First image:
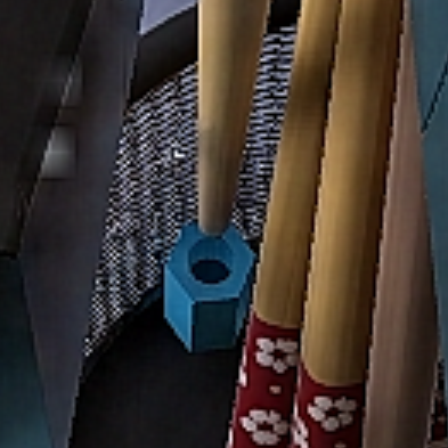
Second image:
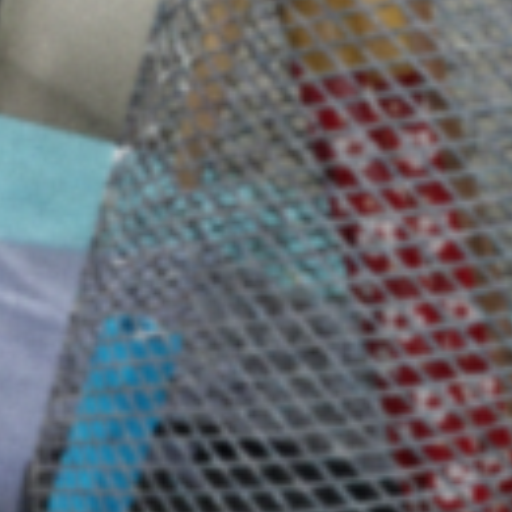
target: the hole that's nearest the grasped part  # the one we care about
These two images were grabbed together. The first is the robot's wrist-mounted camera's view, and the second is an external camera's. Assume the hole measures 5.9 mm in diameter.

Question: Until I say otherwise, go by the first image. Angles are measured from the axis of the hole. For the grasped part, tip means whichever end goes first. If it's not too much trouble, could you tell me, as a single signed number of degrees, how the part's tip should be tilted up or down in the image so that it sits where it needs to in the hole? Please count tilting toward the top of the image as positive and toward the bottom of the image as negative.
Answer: +4°

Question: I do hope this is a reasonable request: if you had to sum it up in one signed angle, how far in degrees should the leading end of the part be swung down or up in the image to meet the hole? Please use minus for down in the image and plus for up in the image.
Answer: +4°
